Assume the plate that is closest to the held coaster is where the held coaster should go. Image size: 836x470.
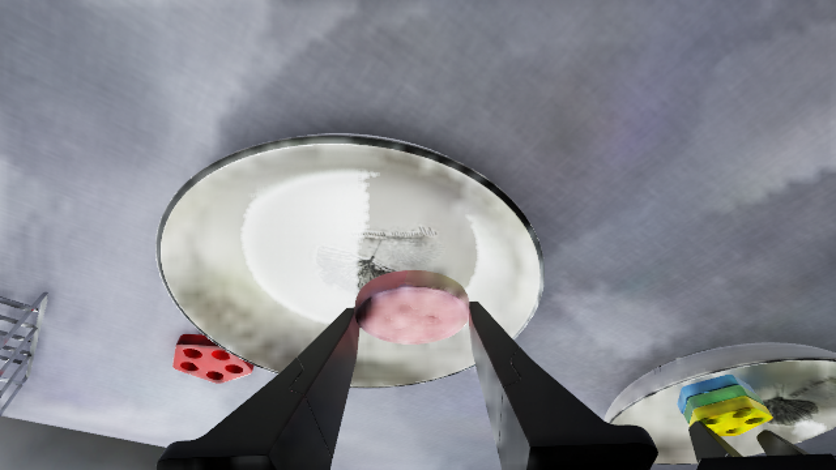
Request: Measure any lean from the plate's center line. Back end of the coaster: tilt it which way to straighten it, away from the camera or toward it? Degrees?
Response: Toward the camera, 5.5°
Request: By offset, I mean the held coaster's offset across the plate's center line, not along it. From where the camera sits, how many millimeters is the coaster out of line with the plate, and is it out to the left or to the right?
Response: 24.2 mm, to the right
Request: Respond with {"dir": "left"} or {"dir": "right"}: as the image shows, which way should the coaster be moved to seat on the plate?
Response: {"dir": "left"}
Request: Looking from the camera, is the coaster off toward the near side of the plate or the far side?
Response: Near side
